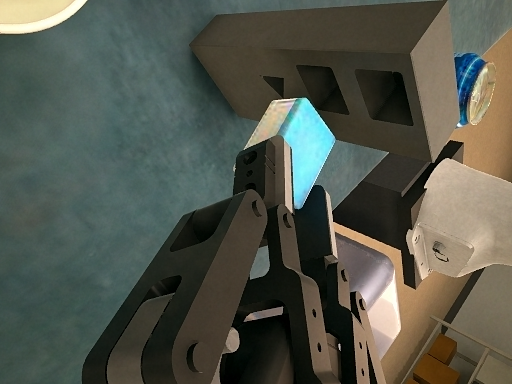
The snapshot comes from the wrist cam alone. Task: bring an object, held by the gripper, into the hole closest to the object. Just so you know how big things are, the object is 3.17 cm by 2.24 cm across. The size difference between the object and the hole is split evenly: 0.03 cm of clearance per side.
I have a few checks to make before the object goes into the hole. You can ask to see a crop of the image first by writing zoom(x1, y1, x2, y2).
zoom(250, 10, 410, 170)
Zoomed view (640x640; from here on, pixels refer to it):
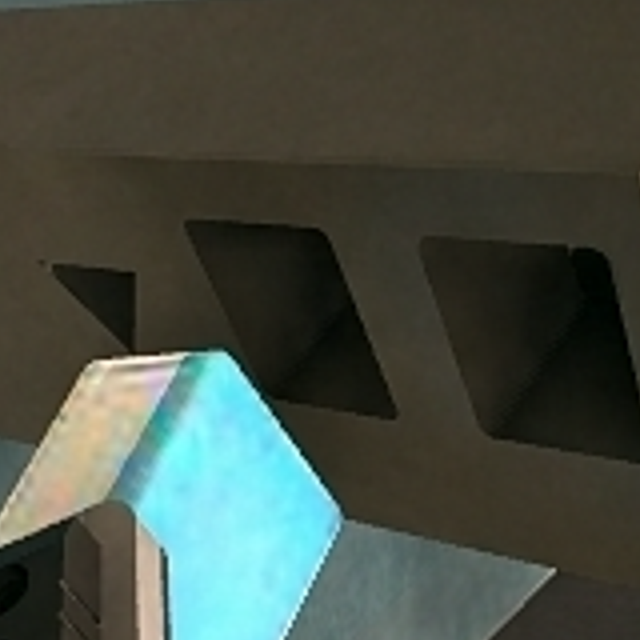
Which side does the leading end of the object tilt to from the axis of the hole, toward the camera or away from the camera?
Away
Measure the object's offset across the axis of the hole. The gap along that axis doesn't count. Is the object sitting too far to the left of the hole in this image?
No
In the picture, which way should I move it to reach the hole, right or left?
left
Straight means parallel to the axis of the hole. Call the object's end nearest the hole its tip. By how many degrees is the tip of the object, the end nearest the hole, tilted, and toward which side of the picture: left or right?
8° to the left
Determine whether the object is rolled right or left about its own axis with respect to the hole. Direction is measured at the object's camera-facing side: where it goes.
Left
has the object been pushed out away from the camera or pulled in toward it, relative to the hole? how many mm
pulled in toward the camera, 4 mm
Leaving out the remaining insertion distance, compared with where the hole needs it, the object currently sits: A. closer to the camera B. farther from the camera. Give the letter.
A
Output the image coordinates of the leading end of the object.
(220, 435)
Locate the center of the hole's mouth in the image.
(292, 321)
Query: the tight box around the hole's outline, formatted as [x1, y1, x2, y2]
[179, 217, 401, 422]
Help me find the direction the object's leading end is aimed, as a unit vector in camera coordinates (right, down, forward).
[0.46, -0.84, 0.28]
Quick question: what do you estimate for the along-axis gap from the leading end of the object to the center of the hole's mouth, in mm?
21 mm
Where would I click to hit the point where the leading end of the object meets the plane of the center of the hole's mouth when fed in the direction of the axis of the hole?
(313, 313)
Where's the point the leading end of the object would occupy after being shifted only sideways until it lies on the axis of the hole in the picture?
(201, 440)
